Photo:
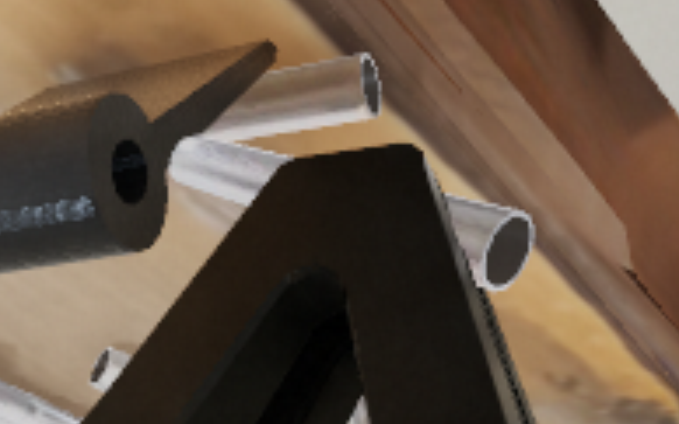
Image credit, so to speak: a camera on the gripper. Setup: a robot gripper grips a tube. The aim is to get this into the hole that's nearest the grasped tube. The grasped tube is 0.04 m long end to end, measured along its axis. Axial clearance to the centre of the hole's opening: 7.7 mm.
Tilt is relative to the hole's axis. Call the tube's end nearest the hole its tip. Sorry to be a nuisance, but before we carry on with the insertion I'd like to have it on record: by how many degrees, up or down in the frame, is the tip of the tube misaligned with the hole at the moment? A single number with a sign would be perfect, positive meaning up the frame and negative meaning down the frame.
+19°
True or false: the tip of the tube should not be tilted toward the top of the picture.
True
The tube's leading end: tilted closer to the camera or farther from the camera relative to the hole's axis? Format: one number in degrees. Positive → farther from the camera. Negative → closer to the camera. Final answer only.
21
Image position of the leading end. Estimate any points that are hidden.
(189, 159)
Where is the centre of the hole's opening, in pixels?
(129, 171)
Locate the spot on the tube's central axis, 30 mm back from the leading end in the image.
(416, 224)
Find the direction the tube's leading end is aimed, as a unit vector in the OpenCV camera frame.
[-0.71, -0.25, 0.65]
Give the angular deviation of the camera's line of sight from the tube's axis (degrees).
46°
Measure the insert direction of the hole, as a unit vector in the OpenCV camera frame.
[-0.90, 0.13, 0.42]
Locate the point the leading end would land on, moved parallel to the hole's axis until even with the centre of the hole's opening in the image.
(127, 170)
